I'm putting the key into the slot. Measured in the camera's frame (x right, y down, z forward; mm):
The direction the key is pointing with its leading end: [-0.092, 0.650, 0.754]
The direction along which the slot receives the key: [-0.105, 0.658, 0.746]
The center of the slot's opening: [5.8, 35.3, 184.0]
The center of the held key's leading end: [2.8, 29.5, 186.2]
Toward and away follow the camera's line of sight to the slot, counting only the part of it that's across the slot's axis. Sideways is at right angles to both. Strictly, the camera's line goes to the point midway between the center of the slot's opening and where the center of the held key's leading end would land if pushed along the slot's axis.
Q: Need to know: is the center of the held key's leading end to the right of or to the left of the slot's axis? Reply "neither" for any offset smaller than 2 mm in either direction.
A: Left
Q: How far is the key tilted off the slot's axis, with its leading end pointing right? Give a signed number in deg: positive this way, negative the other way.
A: 1
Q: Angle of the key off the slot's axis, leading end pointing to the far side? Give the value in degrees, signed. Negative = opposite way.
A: 1
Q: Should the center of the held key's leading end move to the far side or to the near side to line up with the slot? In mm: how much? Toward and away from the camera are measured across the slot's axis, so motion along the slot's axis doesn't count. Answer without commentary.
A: Near side, 5.0 mm
